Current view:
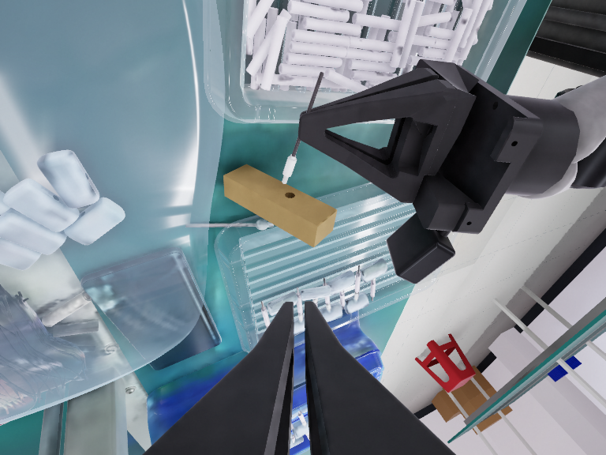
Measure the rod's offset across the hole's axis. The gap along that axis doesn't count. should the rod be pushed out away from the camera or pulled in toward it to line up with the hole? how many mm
pulled in toward the camera, 3.6 mm

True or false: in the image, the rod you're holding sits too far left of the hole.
True

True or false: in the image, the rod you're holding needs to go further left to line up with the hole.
False

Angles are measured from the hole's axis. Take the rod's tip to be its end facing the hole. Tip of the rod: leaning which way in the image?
Left

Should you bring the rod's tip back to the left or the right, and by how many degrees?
The right, 12.3°
